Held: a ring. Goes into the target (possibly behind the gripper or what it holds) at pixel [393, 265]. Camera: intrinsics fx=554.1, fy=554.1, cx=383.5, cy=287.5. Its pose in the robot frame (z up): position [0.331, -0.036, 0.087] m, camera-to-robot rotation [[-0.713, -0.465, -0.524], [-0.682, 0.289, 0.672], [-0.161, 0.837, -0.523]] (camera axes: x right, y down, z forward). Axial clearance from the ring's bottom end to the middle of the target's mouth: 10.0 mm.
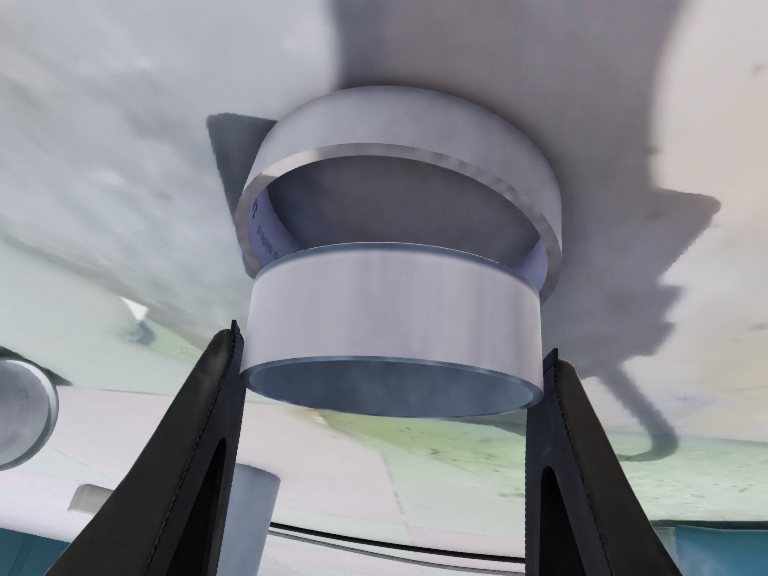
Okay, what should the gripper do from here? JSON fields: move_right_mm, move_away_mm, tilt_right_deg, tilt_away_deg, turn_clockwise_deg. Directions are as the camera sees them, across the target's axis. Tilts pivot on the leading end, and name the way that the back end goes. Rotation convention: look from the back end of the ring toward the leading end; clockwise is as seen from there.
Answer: {"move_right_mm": -1.9, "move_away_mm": 0.6, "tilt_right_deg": -7, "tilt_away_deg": -10, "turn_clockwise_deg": 0}

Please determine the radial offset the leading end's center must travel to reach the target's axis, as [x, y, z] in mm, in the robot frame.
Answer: [1.1, 1.7, 0.0]

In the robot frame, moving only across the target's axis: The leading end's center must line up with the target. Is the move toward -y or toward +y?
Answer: +y

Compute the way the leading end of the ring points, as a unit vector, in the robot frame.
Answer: [0.20, -0.06, -0.98]

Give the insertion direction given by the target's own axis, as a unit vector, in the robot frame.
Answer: [0.00, 0.00, -1.00]

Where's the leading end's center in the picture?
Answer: (395, 303)

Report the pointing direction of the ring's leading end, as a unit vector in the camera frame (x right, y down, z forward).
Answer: [0.06, -0.93, 0.37]

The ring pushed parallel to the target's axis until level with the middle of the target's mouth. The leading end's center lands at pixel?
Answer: (401, 265)
